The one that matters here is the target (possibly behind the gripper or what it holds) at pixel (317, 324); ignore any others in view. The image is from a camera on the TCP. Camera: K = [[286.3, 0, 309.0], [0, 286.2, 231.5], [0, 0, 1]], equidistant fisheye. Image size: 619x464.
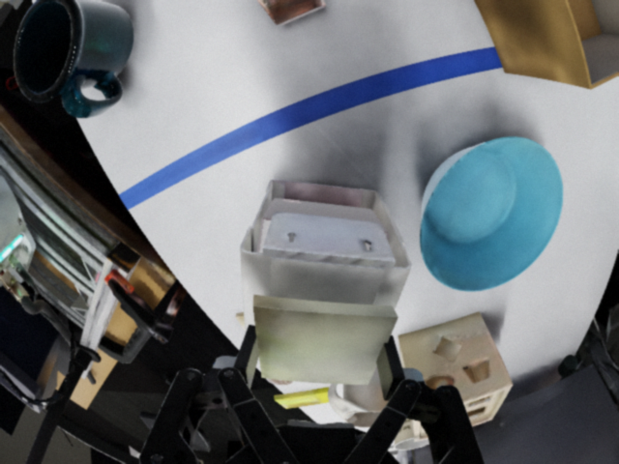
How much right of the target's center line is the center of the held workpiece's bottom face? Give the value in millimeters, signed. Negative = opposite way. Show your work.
Leading end at (318, 342), target at (317, 324)
Gap along the axis ≈ 26.5 mm
Pushed straight on, it lands at (318, 313)
Its miss has a component of 1.3 px right
Scale that way ≈ 1.39 px/mm
Offset = 1.3 / 1.39 = 0.9 mm
Answer: 0.9
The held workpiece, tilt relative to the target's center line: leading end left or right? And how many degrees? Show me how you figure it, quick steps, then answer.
Leading end at (318, 342)
10 mm back along its center line: (318, 355)
If it were straight, that would be at (318, 355)
The difference has a component of 0.0 px left
At about 1.62 px/mm, that's 0.0 / 1.62 = 0.0 mm
Its tail end leans asin(0.0 / 10) = 0° that way
Answer: 0°
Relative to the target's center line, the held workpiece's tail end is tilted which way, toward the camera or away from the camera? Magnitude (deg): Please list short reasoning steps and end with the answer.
Leading end at (318, 342)
10 mm back along its center line: (318, 355)
If it were straight, that would be at (318, 355)
The difference has a component of 0.2 px away from the camera
At about 0.88 px/mm, that's 0.2 / 0.88 = 0.2 mm
Its tail end leans asin(0.2 / 10) = 1° that way, so its leading end points toward the camera
Answer: Away, 1°
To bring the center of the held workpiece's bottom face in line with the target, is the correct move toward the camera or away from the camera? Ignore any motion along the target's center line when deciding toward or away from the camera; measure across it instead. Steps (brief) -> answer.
Leading end at (318, 342), target at (317, 324)
Gap along the axis ≈ 26.5 mm
Pushed straight on, it lands at (318, 313)
Its miss has a component of 11.7 px toward the camera
Scale that way ≈ 0.9 px/mm
Offset = 11.7 / 0.9 = 13.0 mm
Answer: Away
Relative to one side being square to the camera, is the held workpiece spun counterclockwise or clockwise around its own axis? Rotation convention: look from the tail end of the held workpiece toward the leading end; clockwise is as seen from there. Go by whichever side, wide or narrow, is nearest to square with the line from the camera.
Clockwise
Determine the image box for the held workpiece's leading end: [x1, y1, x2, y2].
[253, 294, 393, 374]
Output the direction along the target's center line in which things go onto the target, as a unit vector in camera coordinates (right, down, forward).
[0.03, -0.52, 0.85]
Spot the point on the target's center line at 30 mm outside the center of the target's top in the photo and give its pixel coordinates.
(316, 358)
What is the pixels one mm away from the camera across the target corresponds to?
0.9
